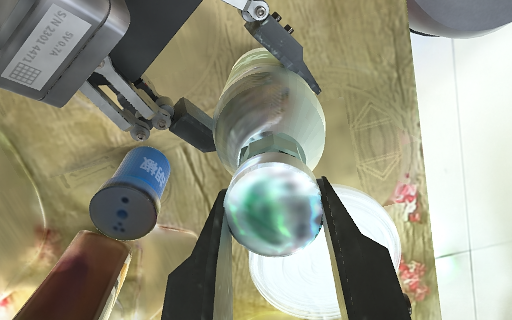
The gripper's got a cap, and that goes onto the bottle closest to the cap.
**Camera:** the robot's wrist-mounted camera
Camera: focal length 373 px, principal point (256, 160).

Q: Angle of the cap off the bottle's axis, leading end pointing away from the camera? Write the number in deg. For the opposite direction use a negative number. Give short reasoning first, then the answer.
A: If it were straight, the cap would be seen about 29° from end-on
It's seen about 21° from end-on
Its tail end leans 29 - 21 = 8° nearer to the camera, so its leading end points further from the camera
Answer: 8
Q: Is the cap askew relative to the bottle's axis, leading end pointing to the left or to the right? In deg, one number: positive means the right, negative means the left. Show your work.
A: Leading end at (274, 195)
10 mm back along its center line: (274, 207)
If it were straight, that would be at (275, 211)
The difference has a component of 1.3 px to the left
At about 3.26 px/mm, that's 1.3 / 3.26 = 0.4 mm
Its tail end leans asin(0.4 / 10) = 2° that way, so its leading end points to the right
Answer: 2
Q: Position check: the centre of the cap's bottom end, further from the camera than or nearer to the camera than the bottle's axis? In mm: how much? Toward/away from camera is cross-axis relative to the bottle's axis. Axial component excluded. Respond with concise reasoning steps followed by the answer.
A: Leading end at (274, 195), bottle at (273, 176)
Gap along the axis ≈ 16.0 mm
Pushed straight on, it lands at (271, 175)
Its miss has a component of 1.3 px nearer to the camera
Scale that way ≈ 2.43 px/mm
Offset = 1.3 / 2.43 = 0.5 mm
Answer: nearer, 0.5 mm
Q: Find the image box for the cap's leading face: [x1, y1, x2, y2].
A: [229, 151, 319, 237]
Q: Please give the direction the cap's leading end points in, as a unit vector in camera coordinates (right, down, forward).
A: [0.05, -0.26, 0.96]
